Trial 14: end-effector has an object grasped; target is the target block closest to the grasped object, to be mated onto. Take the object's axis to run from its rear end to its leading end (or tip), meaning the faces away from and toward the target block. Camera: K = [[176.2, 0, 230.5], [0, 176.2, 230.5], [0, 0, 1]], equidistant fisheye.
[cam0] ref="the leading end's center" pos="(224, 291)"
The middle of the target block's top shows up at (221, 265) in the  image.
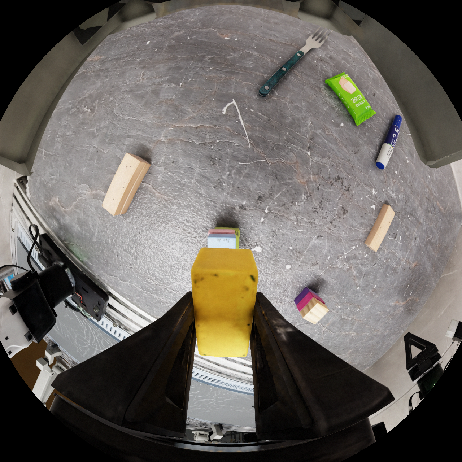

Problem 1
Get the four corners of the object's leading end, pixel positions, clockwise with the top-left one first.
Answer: (200, 246), (251, 248), (244, 325), (203, 324)
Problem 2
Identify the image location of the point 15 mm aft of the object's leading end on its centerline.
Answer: (224, 306)
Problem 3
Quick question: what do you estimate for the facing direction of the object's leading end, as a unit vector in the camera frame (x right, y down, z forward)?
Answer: [-0.01, -0.23, 0.97]
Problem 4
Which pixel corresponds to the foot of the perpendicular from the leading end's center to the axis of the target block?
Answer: (217, 311)
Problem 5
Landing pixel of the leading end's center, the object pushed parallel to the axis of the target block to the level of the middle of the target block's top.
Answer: (226, 250)
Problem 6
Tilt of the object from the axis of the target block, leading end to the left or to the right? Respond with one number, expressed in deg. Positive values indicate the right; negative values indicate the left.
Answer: 0
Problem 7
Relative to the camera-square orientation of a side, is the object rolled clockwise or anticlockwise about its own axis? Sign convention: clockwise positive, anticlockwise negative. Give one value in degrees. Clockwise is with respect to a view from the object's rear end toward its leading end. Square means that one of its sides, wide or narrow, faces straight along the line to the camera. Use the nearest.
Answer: -1
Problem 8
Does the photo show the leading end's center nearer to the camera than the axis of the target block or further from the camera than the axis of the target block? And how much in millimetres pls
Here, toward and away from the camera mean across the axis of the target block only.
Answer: 16.5 mm nearer
